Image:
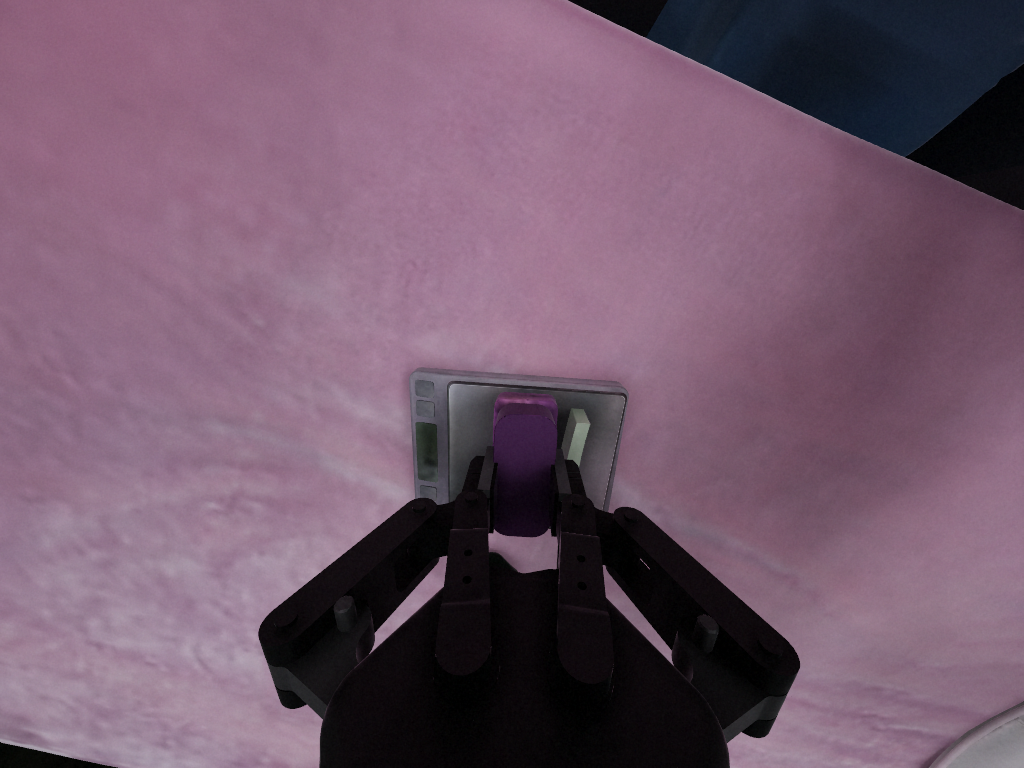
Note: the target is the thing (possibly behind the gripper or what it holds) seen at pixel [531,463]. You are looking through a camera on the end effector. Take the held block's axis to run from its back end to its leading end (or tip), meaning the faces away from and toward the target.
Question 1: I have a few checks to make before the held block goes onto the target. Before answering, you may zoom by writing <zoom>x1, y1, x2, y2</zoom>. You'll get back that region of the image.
<zoom>330, 260, 680, 610</zoom>
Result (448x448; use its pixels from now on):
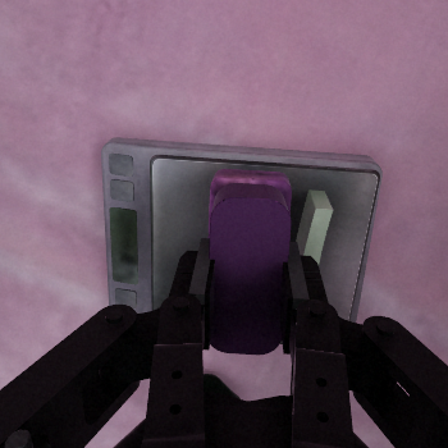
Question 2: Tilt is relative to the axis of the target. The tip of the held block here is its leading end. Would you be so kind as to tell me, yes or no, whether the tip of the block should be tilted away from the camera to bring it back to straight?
No
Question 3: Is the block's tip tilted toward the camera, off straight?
No.
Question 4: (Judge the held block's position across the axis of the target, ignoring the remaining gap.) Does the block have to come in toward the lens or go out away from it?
out
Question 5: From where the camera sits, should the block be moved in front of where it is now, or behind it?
behind
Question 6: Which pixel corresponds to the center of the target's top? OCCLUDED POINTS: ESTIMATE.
(257, 260)
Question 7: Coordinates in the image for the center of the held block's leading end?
(247, 238)
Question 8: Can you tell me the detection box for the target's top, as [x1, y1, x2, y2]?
[149, 155, 382, 349]
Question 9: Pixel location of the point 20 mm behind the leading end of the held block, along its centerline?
(248, 256)
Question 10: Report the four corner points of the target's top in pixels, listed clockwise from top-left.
(149, 155), (382, 169), (349, 349), (150, 338)
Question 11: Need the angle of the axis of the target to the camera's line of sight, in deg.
33
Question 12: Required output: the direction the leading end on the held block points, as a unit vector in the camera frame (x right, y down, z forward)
[0.03, -0.18, 0.98]
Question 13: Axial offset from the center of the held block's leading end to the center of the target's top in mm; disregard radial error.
8 mm
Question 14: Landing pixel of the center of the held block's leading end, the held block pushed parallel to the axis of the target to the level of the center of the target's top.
(247, 230)
